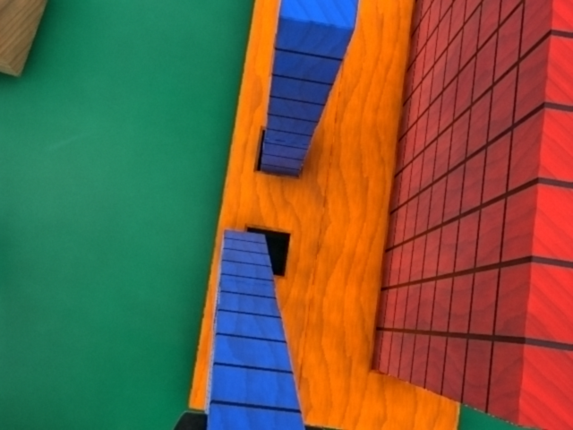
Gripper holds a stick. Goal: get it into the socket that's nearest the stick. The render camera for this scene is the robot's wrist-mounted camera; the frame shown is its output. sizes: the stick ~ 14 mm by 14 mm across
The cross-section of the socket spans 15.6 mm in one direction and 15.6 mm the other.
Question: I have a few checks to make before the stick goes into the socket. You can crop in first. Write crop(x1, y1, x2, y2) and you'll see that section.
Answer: crop(180, 150, 350, 320)
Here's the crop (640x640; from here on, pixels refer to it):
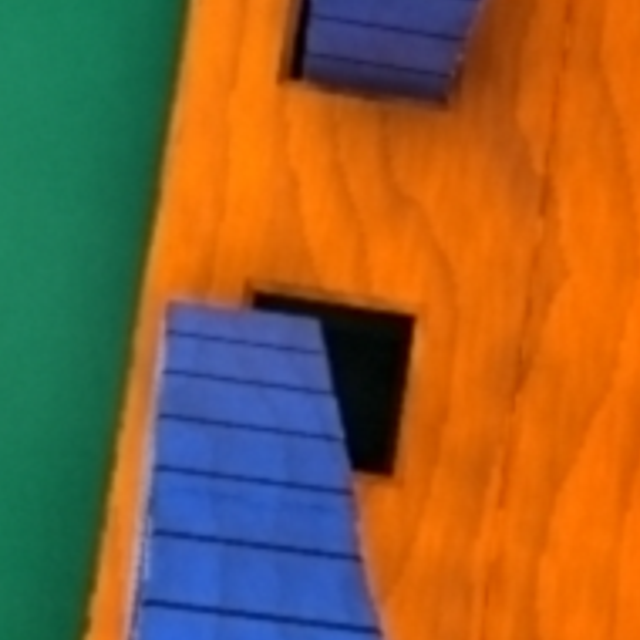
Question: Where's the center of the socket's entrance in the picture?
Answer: [323, 382]
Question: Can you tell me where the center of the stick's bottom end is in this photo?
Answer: [232, 382]
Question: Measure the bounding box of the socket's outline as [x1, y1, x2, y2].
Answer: [223, 283, 423, 482]
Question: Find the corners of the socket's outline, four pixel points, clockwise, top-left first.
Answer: [250, 283], [423, 309], [398, 482], [223, 456]
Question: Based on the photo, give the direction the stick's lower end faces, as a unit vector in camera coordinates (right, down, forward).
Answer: [-0.08, -0.18, 0.98]
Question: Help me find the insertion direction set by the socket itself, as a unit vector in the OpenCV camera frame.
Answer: [-0.07, 0.16, 0.99]
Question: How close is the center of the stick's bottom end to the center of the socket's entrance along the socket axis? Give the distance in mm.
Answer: Hard to tell from nearly end-on: roughly 0 to 23 mm. A side view would help.
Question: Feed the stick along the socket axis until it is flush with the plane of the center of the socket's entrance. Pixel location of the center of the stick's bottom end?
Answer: [232, 387]
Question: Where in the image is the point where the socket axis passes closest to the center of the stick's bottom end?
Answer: [325, 377]
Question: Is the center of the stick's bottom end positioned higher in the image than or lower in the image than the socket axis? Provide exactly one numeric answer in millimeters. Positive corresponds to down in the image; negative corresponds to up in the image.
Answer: 1
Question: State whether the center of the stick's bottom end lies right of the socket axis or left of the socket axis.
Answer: left
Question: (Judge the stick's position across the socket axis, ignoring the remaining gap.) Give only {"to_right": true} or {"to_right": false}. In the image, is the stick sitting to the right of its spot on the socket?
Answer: {"to_right": false}
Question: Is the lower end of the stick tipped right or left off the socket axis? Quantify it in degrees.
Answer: left, 1 degree
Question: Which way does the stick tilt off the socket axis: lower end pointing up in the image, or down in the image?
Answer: up
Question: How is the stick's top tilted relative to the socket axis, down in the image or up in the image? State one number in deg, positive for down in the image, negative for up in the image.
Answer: 20
